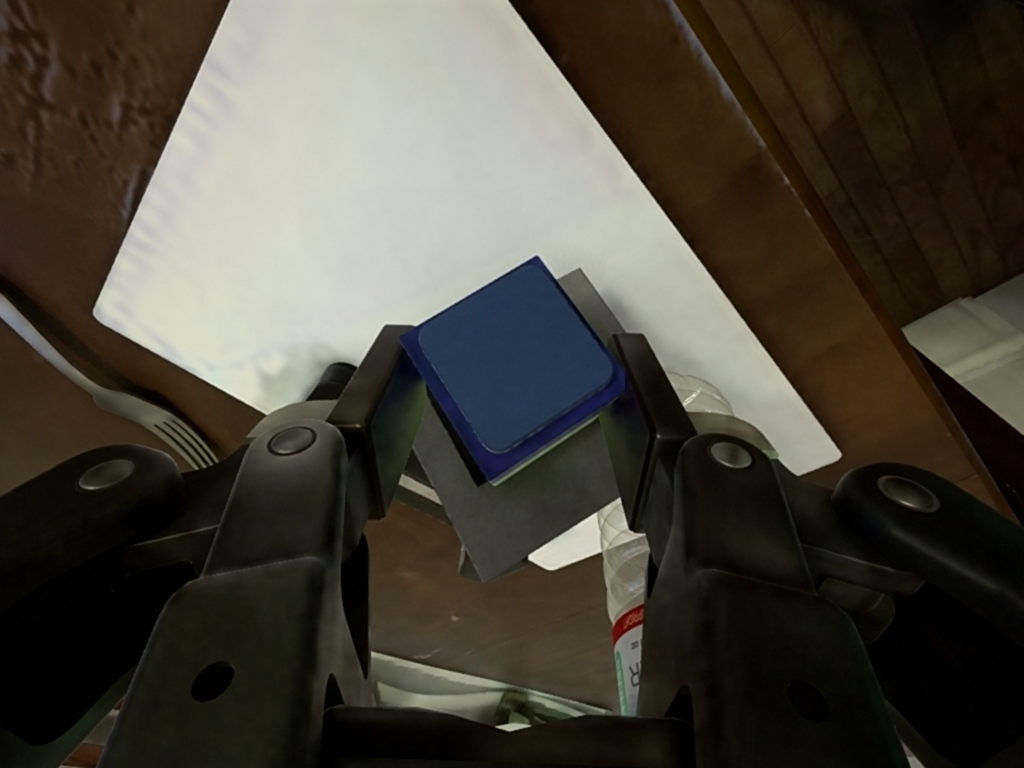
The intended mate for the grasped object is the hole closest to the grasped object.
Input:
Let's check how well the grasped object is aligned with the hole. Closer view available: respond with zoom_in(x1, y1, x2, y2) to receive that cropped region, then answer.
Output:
zoom_in(380, 280, 730, 630)
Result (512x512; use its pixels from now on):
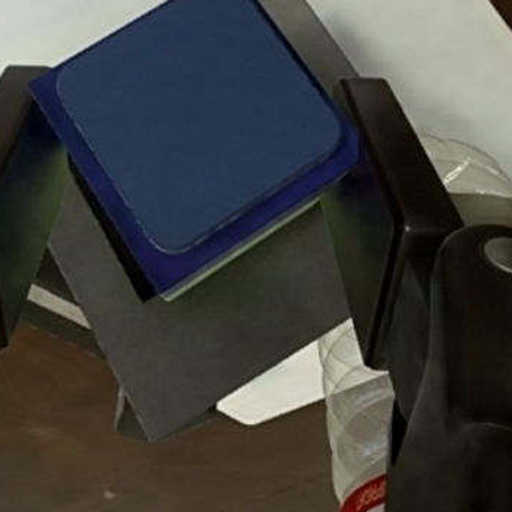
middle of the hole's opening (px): (176, 178)
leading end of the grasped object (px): (193, 179)
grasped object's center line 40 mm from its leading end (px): (197, 113)
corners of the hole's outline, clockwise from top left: (55, 147), (207, 66), (299, 210), (141, 304)
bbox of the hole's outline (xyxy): [55, 66, 299, 304]
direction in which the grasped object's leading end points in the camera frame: [-0.01, 0.25, 0.97]
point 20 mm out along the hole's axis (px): (175, 146)
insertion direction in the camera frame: [-0.02, 0.29, 0.96]
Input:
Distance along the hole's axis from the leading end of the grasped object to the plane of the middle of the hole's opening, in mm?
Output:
Unclear from nearly end-on: roughly 0 to 6 mm. A look from the side would help.
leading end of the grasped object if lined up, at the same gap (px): (176, 176)
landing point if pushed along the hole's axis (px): (193, 181)
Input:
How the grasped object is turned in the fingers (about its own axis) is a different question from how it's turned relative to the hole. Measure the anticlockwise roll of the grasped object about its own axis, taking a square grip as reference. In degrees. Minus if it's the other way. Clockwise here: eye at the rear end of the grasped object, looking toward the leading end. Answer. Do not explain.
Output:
35.2
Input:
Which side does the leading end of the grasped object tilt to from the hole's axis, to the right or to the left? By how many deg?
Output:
right, 0.5°
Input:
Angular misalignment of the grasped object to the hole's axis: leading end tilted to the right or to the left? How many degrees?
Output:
right, 0.5°
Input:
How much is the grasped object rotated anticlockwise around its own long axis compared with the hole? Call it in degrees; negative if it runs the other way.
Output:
3.0
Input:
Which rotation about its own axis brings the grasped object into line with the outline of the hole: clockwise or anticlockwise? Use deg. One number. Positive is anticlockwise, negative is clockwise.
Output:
-3.0
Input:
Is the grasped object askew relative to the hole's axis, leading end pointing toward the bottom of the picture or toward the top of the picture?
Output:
up
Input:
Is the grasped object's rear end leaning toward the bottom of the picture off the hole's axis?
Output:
yes
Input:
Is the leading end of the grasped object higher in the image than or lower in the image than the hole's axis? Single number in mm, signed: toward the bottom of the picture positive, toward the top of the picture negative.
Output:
1
